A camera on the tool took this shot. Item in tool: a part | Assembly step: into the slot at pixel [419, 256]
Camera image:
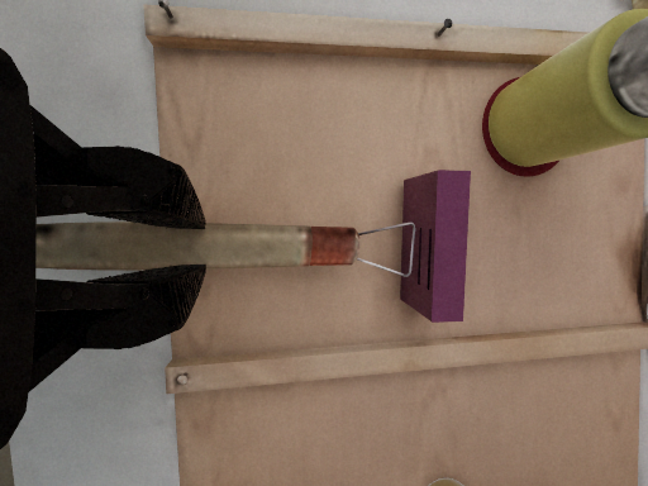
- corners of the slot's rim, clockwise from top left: (419, 227), (421, 227), (419, 285), (417, 284)

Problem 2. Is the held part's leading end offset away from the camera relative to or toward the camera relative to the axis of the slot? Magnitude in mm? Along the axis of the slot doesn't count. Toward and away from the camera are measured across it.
Can't tell exactly from this view: probably between 2.0 mm away and 12.0 mm away. A closer look or another angle would help.
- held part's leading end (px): (413, 249)
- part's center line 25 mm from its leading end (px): (385, 250)
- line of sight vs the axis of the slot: 65 deg
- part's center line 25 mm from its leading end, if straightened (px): (382, 250)

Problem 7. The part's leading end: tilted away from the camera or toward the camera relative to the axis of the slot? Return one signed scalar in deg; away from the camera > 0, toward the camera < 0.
12
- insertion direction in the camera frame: [0.99, 0.00, 0.13]
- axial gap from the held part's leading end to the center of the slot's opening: 3.5 mm
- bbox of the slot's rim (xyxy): [417, 227, 421, 285]
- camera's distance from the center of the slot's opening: 25.2 cm
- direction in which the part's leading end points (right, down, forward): [0.94, 0.00, 0.34]
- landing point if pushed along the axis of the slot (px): (417, 249)
